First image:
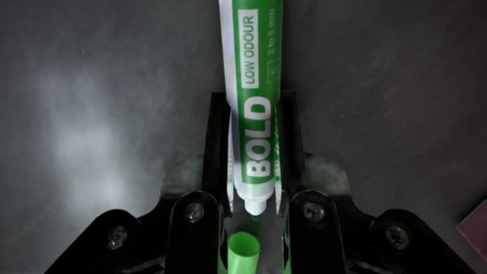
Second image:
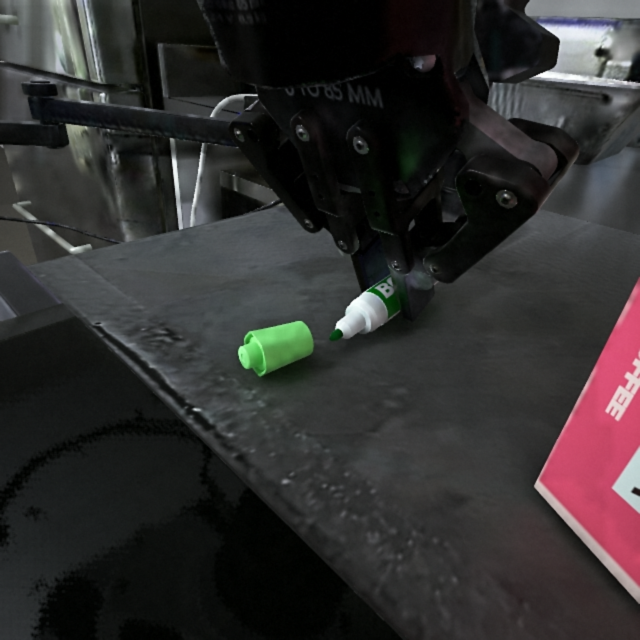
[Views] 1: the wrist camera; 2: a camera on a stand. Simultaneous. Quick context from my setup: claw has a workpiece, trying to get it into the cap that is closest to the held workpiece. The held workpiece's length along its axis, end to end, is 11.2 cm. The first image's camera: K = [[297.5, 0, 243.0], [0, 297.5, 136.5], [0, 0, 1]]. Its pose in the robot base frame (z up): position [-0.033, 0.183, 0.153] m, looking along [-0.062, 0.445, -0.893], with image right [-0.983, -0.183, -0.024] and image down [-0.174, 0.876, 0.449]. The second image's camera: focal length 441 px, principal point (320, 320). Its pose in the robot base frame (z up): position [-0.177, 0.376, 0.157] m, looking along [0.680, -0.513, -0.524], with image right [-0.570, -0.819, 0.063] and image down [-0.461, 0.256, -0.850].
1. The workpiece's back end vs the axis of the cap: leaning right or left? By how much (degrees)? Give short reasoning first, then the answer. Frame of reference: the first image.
Leading end at (255, 220)
50 mm back along its center line: (253, 125)
If it were straight, that would be at (282, 120)
The difference has a component of 26.0 px left
At about 2.73 px/mm, that's 26.0 / 2.73 = 9.5 mm
Its back end leans asin(9.5 / 50) = 11° that way, so its leading end points right
=> 11° left
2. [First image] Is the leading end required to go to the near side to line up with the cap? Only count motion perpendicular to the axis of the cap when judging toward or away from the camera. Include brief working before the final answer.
The first image: leading end at (255, 220), cap at (244, 243)
The second image: leading end at (330, 339), cap at (303, 338)
Let g be the gap along the axis, d the offset away from the first image's camera, and s the offset to the right in the first image
s ≈ 2.3 mm
In the first image it looks 11.1 mm out along the axis: 0.7 g + 0.72 d - 0.01 s = 11.1
In the second image it looks 11.0 mm out along the axis: 0.88 g - 0.23 d + 0.41 s = 11.0
Solving: g = 12.3 mm, d = 3.5 mm
=> yes
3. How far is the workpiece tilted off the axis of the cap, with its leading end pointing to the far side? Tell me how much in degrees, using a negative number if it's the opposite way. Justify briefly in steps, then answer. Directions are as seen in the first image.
If it were straight, the workpiece would be seen about 49° from end-on
It's seen about 40° from end-on
Its back end leans 49 - 40 = 9° to the near side, so its leading end points to the far side
=> +9
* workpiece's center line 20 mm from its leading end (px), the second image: (359, 318)
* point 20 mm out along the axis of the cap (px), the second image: (341, 325)
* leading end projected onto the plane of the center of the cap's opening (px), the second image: (307, 347)
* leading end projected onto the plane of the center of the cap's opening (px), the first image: (250, 239)
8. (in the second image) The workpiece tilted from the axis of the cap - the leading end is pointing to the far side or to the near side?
near side
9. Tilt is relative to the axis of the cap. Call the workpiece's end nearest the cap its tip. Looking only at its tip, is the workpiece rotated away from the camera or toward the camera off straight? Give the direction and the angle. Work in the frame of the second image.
Toward the camera, 5°
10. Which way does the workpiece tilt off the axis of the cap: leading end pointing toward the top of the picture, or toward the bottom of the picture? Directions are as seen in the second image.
down
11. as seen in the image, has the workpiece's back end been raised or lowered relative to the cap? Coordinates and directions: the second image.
it's been raised.
